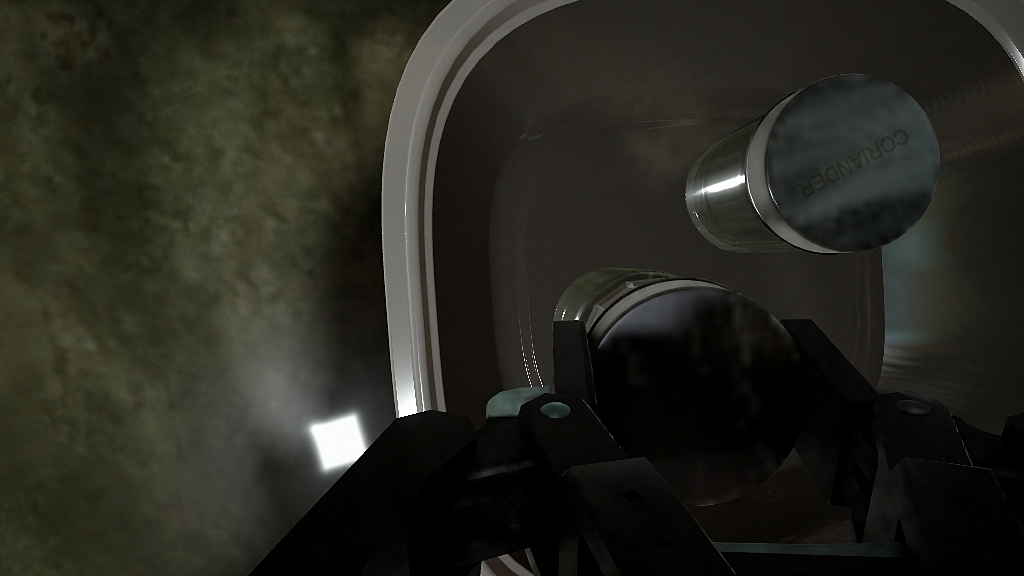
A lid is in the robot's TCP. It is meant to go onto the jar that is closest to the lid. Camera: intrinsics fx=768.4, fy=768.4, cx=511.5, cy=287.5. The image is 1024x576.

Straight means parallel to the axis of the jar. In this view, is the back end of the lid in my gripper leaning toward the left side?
Yes
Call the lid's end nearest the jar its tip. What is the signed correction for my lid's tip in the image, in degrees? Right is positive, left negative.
-2.8°
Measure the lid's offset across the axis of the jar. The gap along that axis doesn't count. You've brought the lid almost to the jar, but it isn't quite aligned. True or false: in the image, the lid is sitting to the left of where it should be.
True
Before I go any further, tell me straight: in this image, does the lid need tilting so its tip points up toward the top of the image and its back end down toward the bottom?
No
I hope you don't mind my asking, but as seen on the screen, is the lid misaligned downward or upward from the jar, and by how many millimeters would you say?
Downward, 2.4 mm
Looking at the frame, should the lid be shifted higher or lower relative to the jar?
Higher
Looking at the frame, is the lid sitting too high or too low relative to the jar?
Too low
